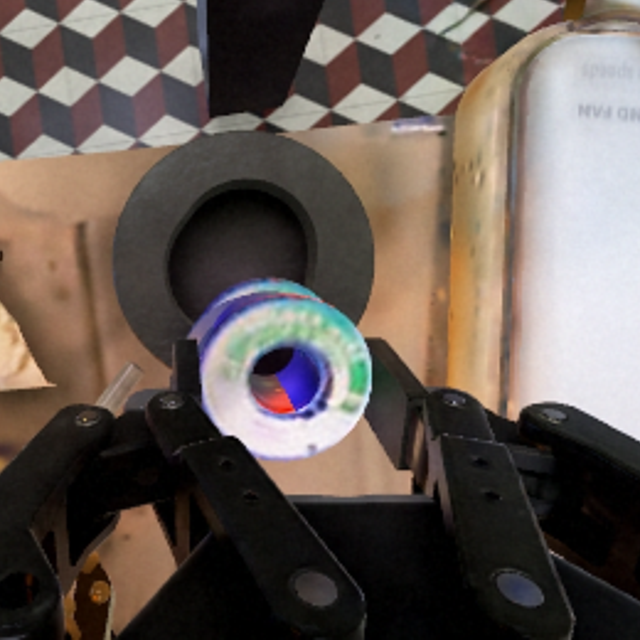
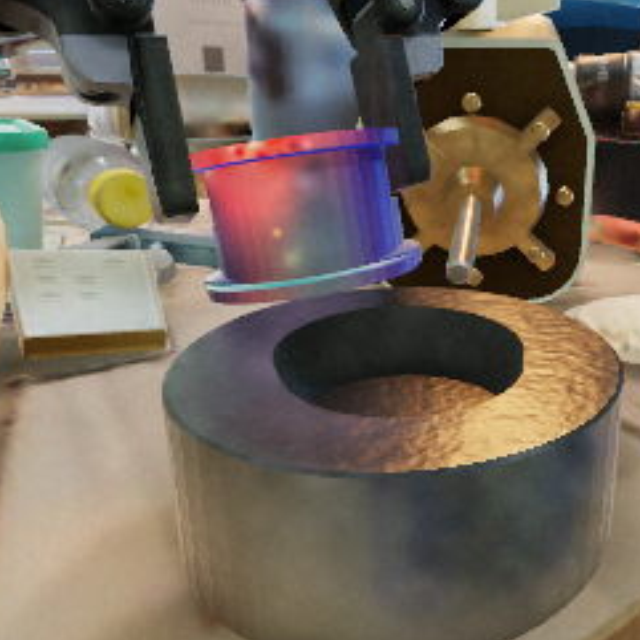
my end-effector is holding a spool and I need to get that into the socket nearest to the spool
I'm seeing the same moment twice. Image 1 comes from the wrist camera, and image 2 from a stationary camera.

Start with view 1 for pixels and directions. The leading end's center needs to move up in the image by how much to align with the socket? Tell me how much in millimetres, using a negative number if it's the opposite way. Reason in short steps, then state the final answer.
Leading end at (259, 359), socket at (241, 260)
Gap along the axis ≈ 8.4 mm
Pushed straight in, it lands at (257, 356)
Its miss has a component of 96.1 px down in the image
Scale that way ≈ 2.75 px/mm
Offset = 96.1 / 2.75 = 34.9 mm
Final answer: +34.9
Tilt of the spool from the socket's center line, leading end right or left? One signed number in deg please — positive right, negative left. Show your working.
Leading end at (259, 359)
30 mm back along its center line: (277, 393)
If it were straight, that would be at (268, 374)
The difference has a component of 8.7 px right
At about 3.45 px/mm, that's 8.7 / 3.45 = 2.5 mm
Its rear end leans asin(2.5 / 30) = 5° that way, so its leading end points left
Final answer: -5
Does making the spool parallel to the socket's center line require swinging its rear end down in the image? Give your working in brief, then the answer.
Leading end at (259, 359)
30 mm back along its center line: (277, 393)
If it were straight, that would be at (268, 374)
The difference has a component of 19.4 px down in the image
At about 3.42 px/mm, that's 19.4 / 3.42 = 5.7 mm
Its rear end leans asin(5.7 / 30) = 11° that way, so its leading end points up in the image
Final answer: No
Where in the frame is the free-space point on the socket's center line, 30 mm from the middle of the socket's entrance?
(246, 256)
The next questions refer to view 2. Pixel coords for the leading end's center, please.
(318, 278)
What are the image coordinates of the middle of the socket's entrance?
(402, 350)
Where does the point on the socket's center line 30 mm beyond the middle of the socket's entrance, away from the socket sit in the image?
(401, 216)
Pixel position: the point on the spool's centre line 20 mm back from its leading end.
(303, 200)
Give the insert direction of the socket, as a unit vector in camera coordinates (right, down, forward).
[-0.02, 0.96, 0.27]
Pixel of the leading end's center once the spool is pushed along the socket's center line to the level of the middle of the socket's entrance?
(320, 309)
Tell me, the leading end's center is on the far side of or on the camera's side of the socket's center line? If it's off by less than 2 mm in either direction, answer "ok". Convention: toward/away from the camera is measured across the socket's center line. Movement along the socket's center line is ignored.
Far side
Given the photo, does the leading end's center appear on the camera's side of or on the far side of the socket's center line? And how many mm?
30.0 mm to the far side
